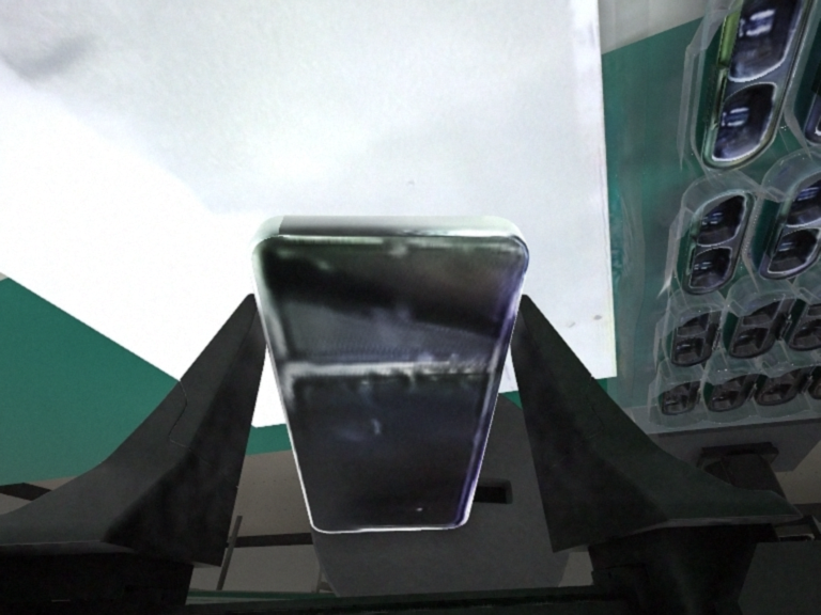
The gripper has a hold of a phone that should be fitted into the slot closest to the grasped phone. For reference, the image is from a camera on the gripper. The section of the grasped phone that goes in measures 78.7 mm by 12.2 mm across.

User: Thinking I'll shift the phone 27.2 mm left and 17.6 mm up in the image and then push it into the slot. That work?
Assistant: No. That move goes the wrong way. Tilt the phone's rear end 14 degrees down in the image, pivoting on its leading end. Turn it 5 degrees clockwise, as seen from its rear end. Move the phone 27.2 mm right and 17.6 mm up in the image. Then guide it straight in.
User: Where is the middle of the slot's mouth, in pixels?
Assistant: [440, 487]
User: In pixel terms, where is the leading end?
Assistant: [390, 520]
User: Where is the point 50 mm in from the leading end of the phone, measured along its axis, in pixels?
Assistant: [390, 465]
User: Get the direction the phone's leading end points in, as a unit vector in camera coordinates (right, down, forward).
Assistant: [-0.03, 0.80, 0.60]
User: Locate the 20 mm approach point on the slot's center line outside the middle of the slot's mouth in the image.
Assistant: [443, 476]
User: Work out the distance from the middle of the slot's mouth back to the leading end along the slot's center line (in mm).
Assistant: 4.8 mm
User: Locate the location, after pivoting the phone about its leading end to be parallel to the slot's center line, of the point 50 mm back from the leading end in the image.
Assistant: [389, 493]
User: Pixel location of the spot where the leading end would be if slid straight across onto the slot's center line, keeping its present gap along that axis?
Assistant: [441, 485]
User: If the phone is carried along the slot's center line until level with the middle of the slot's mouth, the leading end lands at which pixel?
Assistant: [390, 522]
